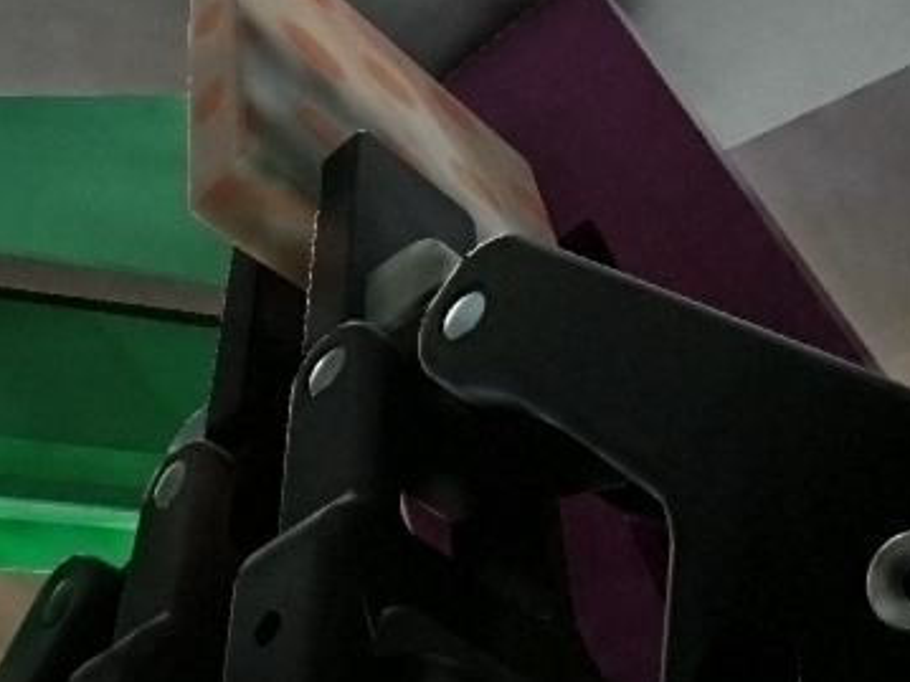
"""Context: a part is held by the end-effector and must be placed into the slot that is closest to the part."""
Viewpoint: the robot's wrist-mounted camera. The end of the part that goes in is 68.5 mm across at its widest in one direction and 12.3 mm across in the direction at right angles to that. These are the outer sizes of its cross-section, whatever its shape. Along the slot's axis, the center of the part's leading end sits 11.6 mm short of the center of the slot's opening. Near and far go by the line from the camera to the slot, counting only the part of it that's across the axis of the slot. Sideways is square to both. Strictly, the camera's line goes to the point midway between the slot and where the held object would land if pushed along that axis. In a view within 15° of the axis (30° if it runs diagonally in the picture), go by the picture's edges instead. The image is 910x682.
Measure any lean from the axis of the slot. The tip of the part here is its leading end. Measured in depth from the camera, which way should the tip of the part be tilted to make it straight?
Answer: Away from the camera
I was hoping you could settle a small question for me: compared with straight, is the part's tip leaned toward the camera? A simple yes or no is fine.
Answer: Yes
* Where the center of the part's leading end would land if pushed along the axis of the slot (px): (584, 334)
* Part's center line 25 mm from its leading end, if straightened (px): (457, 228)
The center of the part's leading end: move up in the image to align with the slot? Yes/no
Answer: No
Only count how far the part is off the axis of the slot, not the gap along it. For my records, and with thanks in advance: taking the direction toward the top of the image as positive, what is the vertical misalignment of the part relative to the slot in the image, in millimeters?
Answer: +3 mm
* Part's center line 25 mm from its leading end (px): (444, 230)
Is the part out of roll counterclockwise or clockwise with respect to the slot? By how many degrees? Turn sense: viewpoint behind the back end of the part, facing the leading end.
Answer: 3° clockwise
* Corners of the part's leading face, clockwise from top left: (483, 200), (530, 160), (631, 440), (567, 483)
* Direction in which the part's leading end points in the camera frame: [0.75, 0.49, 0.45]
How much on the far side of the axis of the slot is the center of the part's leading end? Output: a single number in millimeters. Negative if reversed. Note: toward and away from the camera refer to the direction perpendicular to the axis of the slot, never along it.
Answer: 14
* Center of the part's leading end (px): (546, 303)
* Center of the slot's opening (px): (623, 387)
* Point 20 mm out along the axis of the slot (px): (554, 331)
